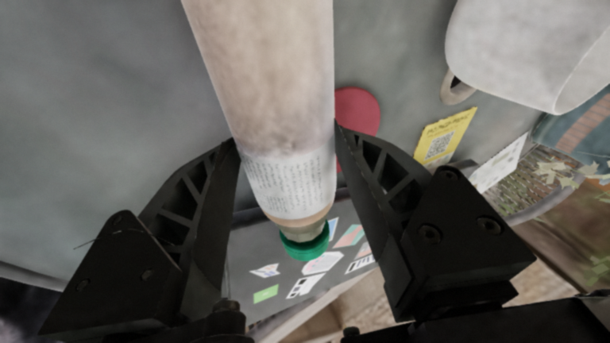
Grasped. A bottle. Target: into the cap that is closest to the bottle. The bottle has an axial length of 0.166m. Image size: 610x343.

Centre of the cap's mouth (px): (304,227)
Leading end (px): (302,222)
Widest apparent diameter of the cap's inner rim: 42 px
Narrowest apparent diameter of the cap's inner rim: 34 px
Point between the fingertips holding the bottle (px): (284,124)
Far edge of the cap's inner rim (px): (301,212)
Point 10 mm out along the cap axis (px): (302,220)
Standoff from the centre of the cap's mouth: 11 mm
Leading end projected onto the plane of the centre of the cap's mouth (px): (303,230)
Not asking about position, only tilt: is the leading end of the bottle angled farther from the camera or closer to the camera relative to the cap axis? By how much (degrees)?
3 degrees farther
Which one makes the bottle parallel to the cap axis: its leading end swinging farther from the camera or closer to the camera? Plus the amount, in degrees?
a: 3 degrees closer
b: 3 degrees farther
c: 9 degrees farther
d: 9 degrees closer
a
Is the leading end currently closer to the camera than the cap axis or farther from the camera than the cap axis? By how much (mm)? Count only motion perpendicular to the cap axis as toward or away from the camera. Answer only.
3 mm closer
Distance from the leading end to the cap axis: 3 mm
